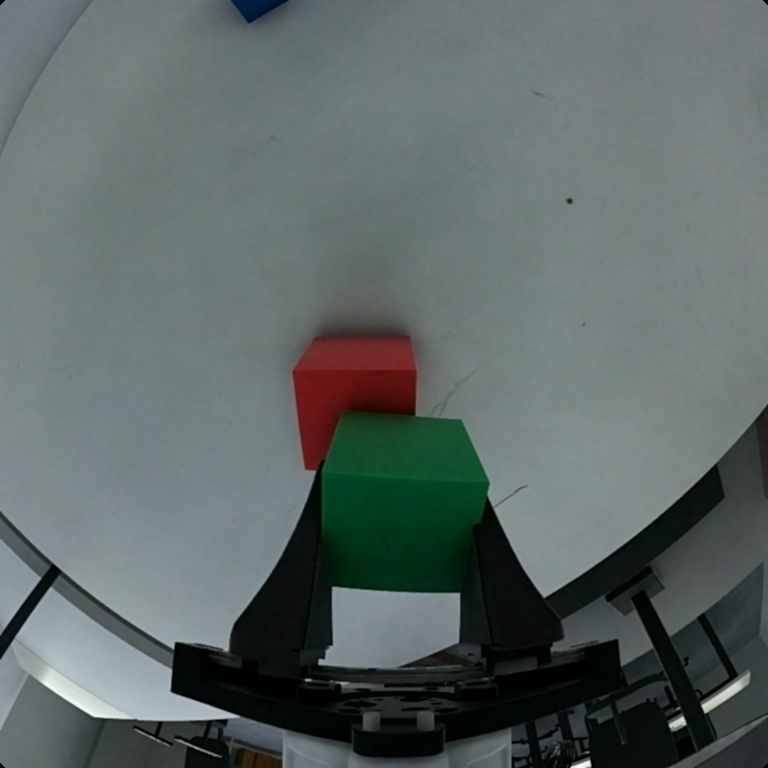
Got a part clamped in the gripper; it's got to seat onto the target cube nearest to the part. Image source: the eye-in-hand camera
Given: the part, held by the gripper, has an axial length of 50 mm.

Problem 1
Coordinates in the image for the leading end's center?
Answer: (397, 467)
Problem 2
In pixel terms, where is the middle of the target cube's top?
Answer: (355, 424)
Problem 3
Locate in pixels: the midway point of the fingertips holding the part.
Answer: (397, 477)
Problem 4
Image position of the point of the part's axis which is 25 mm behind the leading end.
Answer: (398, 499)
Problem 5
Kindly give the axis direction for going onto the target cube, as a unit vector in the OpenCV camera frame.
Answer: [0.01, -0.39, 0.92]
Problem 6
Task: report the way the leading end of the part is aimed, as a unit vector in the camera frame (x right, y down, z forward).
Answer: [0.02, -0.29, 0.96]
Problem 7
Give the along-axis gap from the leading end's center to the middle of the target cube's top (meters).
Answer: 0.0039
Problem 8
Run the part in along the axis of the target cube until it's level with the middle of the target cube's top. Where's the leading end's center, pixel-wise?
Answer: (397, 461)
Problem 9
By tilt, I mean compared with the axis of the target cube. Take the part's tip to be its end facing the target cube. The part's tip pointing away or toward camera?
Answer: away
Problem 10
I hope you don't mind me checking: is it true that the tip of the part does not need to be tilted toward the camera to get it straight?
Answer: No
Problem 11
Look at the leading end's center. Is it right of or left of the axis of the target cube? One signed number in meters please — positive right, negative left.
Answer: 0.0187
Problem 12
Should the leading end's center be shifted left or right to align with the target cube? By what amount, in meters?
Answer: 0.0187 m left
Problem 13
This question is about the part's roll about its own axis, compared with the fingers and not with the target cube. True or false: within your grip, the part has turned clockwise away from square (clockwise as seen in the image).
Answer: True
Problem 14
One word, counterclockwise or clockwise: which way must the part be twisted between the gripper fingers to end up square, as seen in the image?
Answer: counterclockwise
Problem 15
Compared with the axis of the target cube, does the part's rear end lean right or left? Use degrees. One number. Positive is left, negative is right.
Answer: 0.6
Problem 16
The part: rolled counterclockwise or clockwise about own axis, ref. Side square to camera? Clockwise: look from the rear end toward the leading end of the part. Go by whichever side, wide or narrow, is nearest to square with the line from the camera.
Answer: clockwise
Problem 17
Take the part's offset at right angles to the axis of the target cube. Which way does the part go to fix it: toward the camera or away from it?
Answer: Toward the camera, 17.8 mm.
